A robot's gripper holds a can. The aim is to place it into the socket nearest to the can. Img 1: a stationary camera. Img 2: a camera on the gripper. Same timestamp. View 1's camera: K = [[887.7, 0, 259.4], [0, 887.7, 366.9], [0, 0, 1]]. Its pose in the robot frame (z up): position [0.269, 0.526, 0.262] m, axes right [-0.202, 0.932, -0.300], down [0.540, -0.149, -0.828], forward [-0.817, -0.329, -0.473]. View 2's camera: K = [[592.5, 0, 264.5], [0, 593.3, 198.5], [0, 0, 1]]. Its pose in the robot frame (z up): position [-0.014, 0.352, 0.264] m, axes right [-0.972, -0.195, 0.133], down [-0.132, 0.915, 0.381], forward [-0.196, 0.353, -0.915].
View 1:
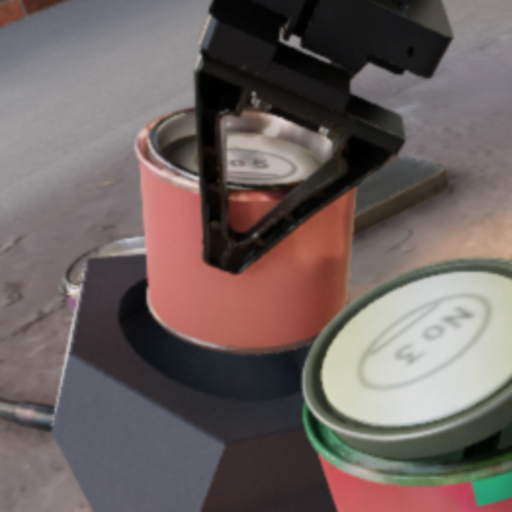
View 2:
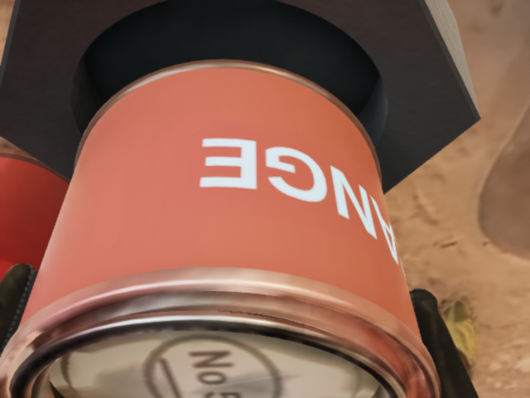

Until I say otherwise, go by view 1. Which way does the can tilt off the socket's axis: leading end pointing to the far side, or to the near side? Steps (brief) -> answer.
If it were straight, the can would be seen about 59° from end-on
It's seen about 57° from end-on
Its tail end leans 59 - 57 = 2° to the near side, so its leading end points to the far side
Answer: far side
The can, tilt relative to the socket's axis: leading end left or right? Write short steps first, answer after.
Leading end at (248, 296)
50 mm back along its center line: (250, 180)
If it were straight, that would be at (286, 186)
The difference has a component of 35.8 px left
At about 2.73 px/mm, that's 35.8 / 2.73 = 13.1 mm
Its tail end leans asin(13.1 / 50) = 15° that way, so its leading end points right
Answer: right
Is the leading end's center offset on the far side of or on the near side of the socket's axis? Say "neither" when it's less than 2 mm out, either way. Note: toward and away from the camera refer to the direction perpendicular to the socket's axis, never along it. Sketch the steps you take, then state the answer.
View 1: leading end at (248, 296), socket at (221, 331)
View 2: leading end at (229, 196), socket at (230, 125)
Let g be the gap along the axis, d the offset away from view 1's camera, and s the offset to the right in view 1
s ≈ 5.5 mm
In view 1 it looks 16.9 mm out along the axis: 0.83 g + 0.56 d - 0.01 s = 16.9
In view 2 it looks 0.4 mm across the axis (right is positive): 0.99 d - 0.11 s = 0.4
Solving: g = 19.7 mm, d = 1.0 mm
Answer: neither
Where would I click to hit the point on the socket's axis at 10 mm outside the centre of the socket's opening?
(228, 312)
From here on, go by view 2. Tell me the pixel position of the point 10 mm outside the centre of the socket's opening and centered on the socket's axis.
(229, 154)
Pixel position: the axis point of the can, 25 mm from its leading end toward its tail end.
(224, 267)
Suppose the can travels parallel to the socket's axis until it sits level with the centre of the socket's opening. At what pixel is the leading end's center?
(231, 137)
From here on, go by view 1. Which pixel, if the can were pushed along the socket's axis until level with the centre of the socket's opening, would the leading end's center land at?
(234, 334)
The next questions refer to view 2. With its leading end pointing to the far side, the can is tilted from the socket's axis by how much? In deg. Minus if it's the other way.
15
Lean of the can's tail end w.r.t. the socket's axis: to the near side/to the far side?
near side
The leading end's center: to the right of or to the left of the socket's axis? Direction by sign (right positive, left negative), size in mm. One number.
0.4
